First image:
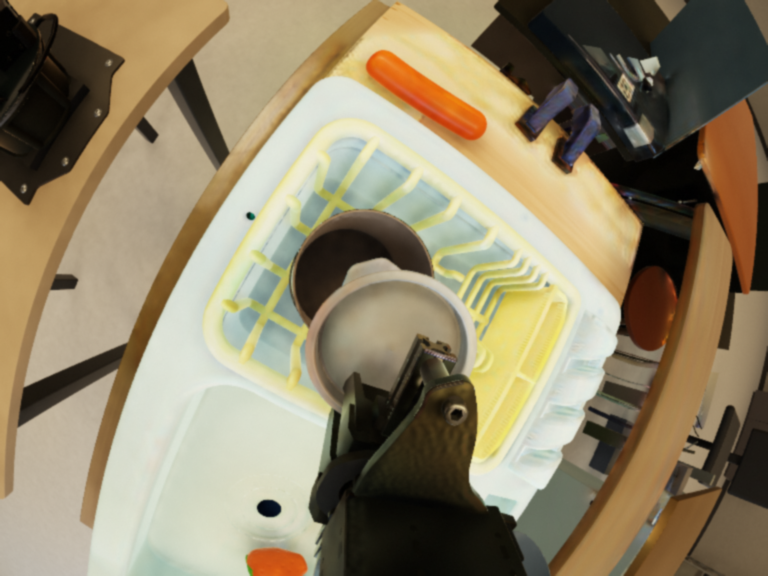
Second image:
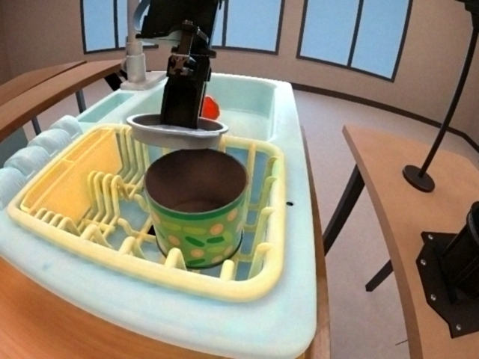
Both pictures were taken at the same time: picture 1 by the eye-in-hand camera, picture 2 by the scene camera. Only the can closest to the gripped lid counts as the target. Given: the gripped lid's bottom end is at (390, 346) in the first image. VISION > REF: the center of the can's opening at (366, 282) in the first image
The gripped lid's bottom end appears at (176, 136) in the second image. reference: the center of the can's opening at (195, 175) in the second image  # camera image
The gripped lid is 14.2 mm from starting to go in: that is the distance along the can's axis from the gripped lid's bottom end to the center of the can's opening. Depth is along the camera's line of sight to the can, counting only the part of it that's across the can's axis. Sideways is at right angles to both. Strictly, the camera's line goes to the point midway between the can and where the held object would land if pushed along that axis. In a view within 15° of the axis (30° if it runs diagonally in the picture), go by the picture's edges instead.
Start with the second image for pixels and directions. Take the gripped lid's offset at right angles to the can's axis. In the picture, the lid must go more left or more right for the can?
More right
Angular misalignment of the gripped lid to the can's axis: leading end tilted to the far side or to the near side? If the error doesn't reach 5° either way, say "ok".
Near side
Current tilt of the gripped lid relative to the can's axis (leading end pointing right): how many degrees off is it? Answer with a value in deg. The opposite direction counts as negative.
-9
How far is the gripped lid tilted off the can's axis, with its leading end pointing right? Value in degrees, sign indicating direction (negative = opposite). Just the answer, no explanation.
-9
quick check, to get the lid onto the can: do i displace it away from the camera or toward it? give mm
toward the camera, 24.2 mm
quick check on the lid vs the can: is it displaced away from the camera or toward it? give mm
away from the camera, 24.2 mm
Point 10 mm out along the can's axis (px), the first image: (372, 282)
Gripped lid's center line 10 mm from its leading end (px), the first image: (393, 357)
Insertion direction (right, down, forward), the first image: [-0.28, -0.02, 0.96]
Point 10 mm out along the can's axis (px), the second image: (194, 161)
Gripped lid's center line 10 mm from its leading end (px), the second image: (177, 121)
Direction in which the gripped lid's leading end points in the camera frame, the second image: [-0.17, 0.92, 0.36]
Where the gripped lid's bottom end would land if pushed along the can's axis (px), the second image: (177, 154)
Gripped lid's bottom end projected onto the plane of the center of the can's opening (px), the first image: (381, 340)
